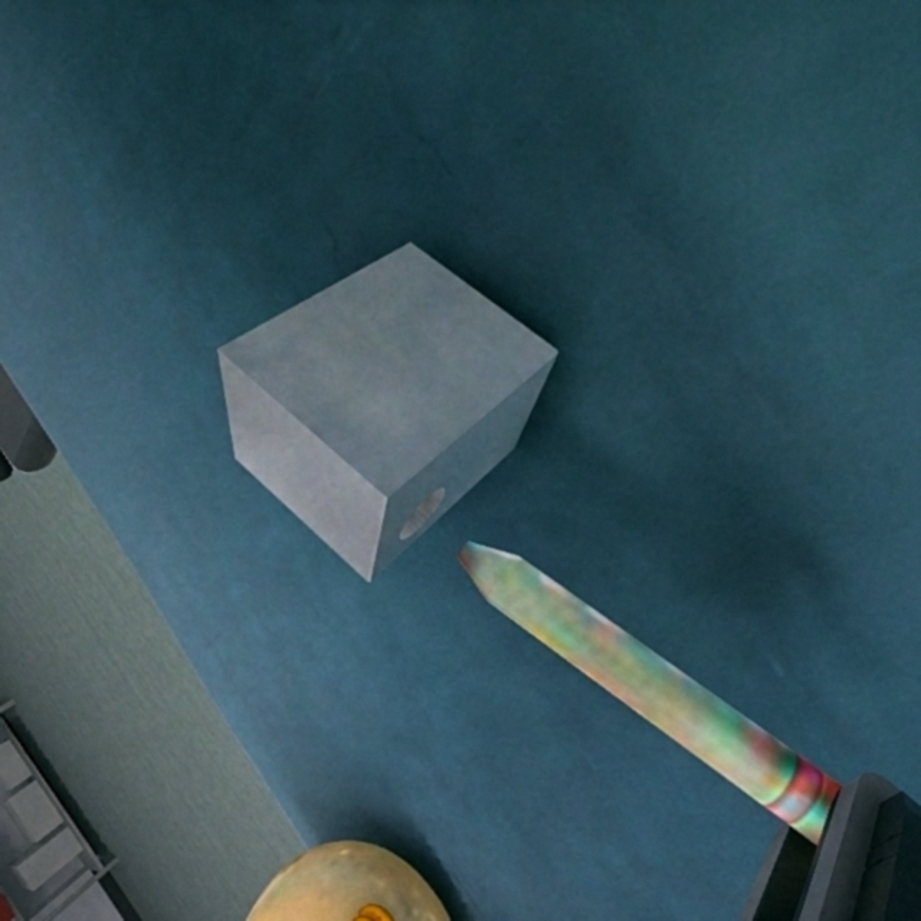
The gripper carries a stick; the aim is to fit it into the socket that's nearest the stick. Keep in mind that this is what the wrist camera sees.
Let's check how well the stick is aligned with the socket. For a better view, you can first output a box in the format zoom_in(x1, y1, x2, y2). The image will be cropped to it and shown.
zoom_in(310, 450, 600, 740)
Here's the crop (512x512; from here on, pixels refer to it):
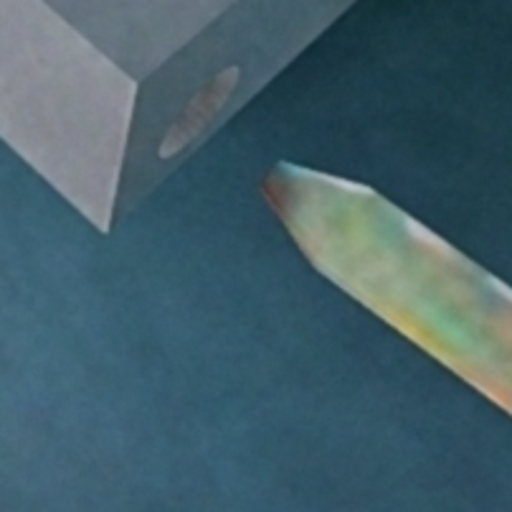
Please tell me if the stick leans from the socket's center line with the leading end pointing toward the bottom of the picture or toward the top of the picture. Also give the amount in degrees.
5° down
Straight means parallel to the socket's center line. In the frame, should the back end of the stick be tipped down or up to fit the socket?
down
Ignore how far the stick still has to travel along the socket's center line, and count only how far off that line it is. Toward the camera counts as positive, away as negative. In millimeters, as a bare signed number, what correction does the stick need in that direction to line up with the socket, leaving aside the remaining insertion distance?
-4.5
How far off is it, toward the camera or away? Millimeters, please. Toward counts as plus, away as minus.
+4.5 mm
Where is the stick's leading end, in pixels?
[269, 174]
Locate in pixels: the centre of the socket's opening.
[199, 112]
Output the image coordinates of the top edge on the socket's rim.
[238, 67]
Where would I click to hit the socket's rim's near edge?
[189, 102]
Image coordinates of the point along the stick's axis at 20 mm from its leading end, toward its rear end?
[405, 273]
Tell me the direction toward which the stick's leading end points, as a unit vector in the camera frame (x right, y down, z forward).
[-0.80, -0.55, 0.25]
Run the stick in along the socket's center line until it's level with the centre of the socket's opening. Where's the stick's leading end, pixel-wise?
[193, 107]
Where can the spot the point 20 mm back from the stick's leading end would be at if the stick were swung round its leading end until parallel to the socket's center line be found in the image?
[396, 285]
